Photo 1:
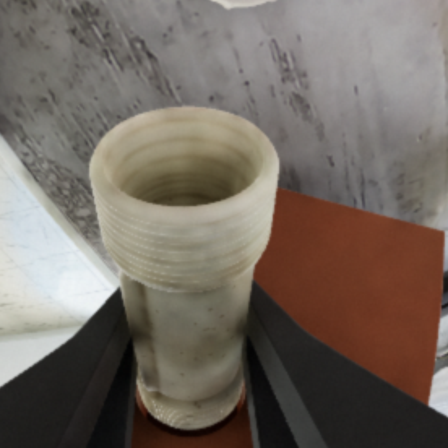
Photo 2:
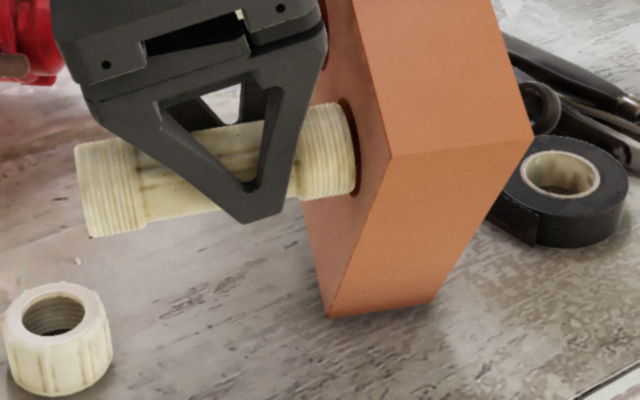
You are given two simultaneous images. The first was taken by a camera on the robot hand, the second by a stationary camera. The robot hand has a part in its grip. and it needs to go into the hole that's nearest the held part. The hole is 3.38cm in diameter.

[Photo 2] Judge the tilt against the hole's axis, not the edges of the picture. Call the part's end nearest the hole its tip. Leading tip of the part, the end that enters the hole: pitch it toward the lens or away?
Away
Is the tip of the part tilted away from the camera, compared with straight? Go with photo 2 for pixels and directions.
No
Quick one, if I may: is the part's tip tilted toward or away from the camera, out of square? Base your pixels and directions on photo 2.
Toward
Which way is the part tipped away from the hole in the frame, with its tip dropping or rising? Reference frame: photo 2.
rising
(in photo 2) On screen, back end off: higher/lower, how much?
Lower, 2°
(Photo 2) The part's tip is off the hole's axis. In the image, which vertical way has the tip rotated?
Up
